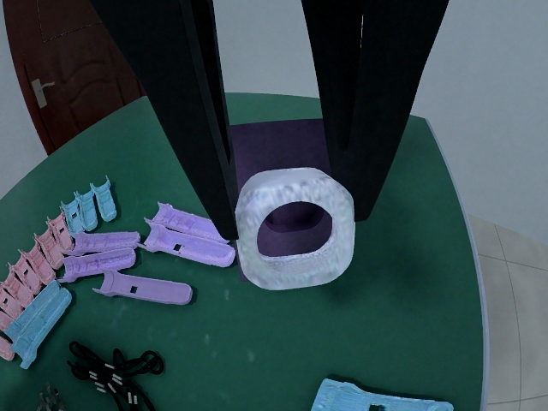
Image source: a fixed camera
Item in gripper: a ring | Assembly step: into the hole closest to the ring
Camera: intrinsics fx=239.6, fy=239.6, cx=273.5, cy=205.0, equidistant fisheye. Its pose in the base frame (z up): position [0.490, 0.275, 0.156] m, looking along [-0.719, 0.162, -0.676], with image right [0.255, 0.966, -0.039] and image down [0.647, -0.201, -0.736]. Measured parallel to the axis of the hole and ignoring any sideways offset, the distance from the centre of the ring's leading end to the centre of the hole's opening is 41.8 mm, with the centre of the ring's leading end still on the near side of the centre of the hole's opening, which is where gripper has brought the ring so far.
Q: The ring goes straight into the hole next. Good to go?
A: Not yet. Tilt the ring's tail end 3.7 deg right, pivoting on its leading end. Move the ring 1.0 cm right and 0.8 cm down in the image. Then guide it straight in.

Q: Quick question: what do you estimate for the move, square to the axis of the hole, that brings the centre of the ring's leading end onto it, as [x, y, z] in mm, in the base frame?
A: [4.8, 8.7, -8.4]

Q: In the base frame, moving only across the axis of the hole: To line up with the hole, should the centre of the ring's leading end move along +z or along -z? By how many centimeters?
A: -z, 0.8 cm

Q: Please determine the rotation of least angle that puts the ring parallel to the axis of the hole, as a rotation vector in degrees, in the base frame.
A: [-2, 0, 3]

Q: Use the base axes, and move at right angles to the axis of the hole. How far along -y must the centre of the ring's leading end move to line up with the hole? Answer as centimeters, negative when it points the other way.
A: -0.9

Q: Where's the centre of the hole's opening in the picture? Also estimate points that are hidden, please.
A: (293, 201)

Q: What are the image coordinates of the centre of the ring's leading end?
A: (289, 216)

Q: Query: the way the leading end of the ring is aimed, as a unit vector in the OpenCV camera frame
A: [-0.06, -0.31, 0.95]

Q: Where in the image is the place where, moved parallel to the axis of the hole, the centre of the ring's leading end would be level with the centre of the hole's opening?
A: (271, 184)

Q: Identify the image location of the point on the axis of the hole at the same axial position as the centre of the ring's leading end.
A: (322, 242)

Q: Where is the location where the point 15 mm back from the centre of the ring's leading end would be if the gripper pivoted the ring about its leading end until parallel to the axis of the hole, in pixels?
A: (302, 240)
